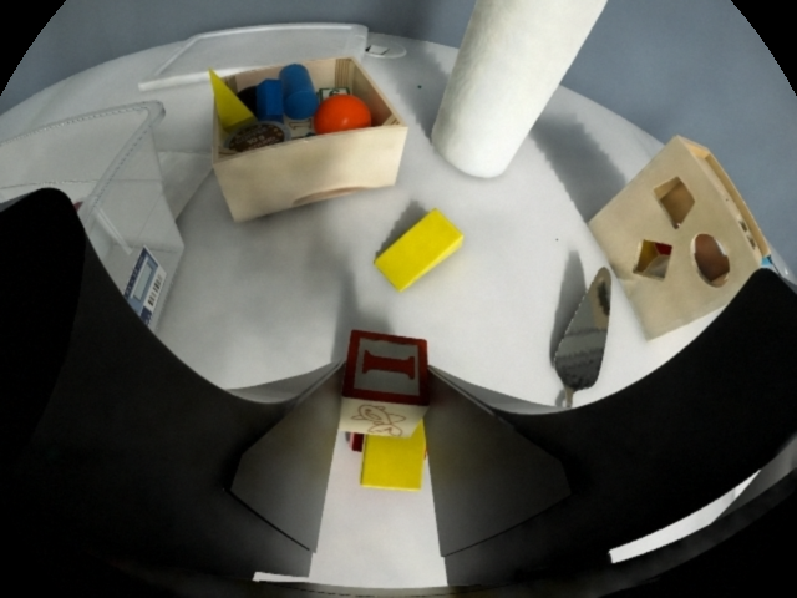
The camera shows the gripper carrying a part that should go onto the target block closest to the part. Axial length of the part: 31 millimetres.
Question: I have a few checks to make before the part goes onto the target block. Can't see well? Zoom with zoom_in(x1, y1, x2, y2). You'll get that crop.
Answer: zoom_in(220, 250, 500, 530)
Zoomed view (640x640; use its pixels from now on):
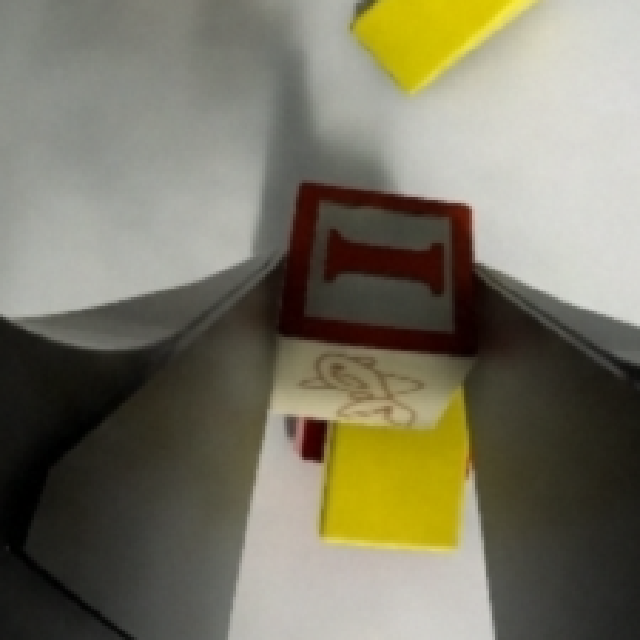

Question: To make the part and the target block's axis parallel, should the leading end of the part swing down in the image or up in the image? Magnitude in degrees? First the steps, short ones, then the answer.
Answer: Leading end at (356, 352)
30 mm back along its center line: (382, 267)
If it were straight, that would be at (378, 341)
The difference has a component of 76.0 px up in the image
At about 6.5 px/mm, that's 76.0 / 6.5 = 11.7 mm
Its back end leans asin(11.7 / 30) = 23° that way, so its leading end points down in the image
Answer: up, 23°

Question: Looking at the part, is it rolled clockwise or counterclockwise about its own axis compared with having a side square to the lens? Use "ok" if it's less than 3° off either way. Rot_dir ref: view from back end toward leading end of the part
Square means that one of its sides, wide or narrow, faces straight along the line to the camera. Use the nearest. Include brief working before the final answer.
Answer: Across its leading end, its midline runs from (277, 342) to (434, 360)
Square to the camera, that would run from (281, 328) to (432, 374)
So it's rolled about 12° counterclockwise
Answer: counterclockwise

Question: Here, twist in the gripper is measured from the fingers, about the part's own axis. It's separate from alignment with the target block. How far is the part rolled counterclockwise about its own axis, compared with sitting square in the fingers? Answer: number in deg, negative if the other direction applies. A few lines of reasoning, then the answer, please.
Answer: Across its leading end, its midline runs from (277, 342) to (434, 360)
Square in the fingers, that would run from (277, 343) to (434, 359)
So it's rolled about 1° clockwise
Answer: -1

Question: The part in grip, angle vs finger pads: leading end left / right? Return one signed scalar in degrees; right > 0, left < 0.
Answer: -5

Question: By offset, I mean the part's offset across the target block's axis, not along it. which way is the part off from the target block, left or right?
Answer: left

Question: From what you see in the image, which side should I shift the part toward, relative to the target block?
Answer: The right

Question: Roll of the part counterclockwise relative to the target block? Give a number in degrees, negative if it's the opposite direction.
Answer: 1

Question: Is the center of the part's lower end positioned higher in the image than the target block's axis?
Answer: yes
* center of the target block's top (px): (405, 408)
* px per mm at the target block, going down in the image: 4.8
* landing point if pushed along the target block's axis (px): (351, 355)
